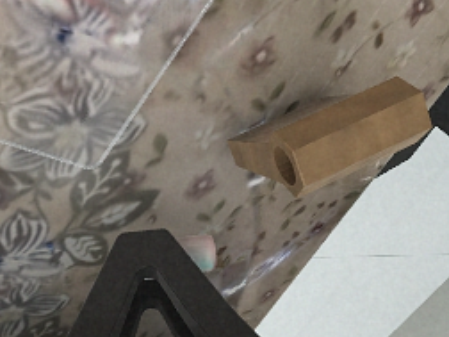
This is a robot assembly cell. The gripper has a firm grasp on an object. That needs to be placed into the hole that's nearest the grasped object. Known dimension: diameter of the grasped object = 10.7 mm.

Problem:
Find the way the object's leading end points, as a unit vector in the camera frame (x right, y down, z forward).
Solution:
[0.99, -0.12, 0.08]
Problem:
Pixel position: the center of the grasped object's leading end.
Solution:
[213, 251]
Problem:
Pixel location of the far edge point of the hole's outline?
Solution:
[278, 169]
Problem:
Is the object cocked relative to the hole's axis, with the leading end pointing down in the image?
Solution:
yes
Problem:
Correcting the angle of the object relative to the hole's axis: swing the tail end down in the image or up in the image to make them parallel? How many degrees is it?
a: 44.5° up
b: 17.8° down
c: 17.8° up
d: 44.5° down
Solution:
b
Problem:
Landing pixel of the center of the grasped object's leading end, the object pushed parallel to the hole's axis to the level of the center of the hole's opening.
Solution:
[301, 210]
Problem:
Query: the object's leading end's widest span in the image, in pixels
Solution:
37 px
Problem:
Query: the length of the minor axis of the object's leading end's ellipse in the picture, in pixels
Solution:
6 px
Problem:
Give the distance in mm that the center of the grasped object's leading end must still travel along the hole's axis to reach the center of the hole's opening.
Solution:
28.9 mm
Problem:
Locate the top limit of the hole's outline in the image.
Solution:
[275, 146]
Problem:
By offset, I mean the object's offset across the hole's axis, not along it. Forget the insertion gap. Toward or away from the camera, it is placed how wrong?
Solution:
Too far away from the camera
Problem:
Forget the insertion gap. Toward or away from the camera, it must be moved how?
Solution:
Toward the camera
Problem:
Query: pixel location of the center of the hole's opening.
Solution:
[284, 166]
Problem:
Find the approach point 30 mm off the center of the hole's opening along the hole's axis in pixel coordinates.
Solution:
[191, 208]
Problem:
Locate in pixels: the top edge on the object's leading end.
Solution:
[210, 233]
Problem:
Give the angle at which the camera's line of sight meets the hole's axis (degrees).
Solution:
70.5°
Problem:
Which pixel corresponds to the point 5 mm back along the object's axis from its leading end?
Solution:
[196, 254]
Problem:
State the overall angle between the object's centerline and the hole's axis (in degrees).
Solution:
17.8°
